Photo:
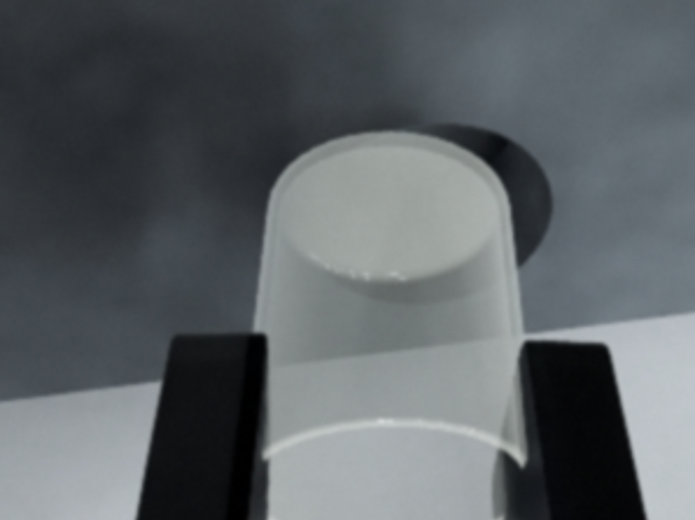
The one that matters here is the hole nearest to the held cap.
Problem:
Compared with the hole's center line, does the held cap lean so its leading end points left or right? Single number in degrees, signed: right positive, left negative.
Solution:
6

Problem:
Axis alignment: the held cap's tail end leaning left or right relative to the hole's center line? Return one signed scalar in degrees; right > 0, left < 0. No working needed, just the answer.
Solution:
-6

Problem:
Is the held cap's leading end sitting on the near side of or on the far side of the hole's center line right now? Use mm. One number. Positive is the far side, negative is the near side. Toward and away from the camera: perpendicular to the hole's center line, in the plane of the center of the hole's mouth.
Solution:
-4.5

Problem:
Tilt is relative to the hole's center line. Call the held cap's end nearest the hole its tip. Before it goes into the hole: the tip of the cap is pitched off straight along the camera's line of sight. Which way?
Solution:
Toward the lens

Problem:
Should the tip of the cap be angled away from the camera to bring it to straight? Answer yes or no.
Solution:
yes

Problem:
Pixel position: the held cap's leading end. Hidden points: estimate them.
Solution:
x=390, y=207

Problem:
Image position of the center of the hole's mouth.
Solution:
x=430, y=221

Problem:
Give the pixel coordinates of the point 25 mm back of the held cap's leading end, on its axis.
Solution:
x=390, y=447

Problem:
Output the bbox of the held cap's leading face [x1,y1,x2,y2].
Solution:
[270, 125, 508, 276]

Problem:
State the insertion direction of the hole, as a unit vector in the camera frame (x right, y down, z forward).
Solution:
[-0.15, -0.69, 0.70]

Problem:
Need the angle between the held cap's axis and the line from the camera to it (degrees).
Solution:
51 deg

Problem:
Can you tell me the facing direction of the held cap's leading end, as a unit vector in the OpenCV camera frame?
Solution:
[-0.05, -0.79, 0.61]

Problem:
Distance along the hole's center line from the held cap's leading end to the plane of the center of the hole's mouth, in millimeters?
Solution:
2.0 mm
